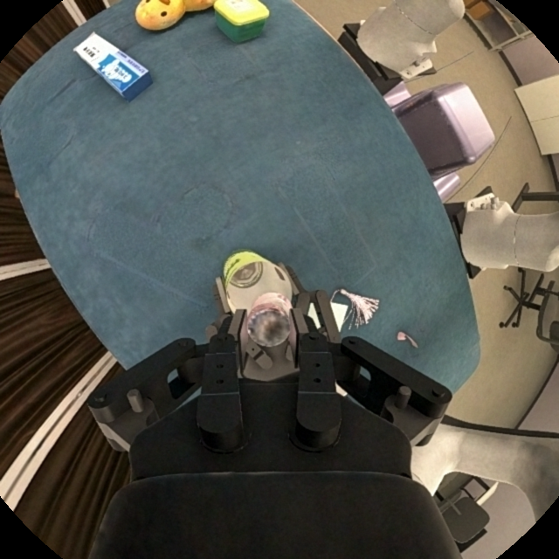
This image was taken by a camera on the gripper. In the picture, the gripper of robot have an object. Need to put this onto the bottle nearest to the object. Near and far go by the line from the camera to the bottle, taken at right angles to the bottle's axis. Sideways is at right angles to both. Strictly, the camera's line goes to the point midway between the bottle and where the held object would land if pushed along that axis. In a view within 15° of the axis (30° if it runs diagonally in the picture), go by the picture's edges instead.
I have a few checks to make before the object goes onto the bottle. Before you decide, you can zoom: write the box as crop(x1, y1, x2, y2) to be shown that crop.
crop(220, 270, 320, 370)
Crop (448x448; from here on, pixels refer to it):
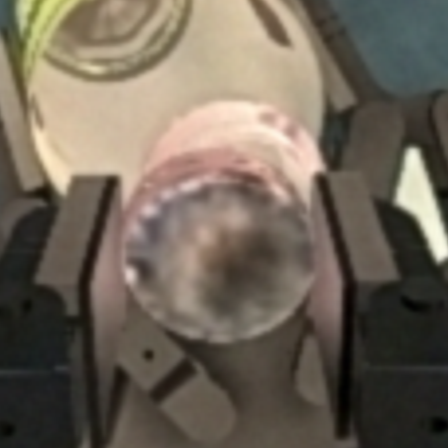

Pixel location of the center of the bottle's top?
(244, 206)

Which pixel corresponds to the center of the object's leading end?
(216, 236)

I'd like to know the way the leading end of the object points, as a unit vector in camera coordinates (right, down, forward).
[-0.04, -0.27, 0.96]

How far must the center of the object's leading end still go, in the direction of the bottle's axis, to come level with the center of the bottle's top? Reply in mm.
13 mm

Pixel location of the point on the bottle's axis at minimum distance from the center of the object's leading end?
(258, 232)

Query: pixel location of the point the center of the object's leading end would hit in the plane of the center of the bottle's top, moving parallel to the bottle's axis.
(204, 209)

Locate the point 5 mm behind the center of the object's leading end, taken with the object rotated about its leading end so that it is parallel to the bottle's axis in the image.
(221, 247)

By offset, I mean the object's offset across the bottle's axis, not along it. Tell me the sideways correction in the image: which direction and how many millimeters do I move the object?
Right, 6 mm

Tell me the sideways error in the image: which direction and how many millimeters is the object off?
Left, 6 mm

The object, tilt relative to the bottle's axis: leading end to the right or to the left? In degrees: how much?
Right, 10 deg

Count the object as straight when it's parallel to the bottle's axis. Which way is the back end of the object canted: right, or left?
It's canted left.
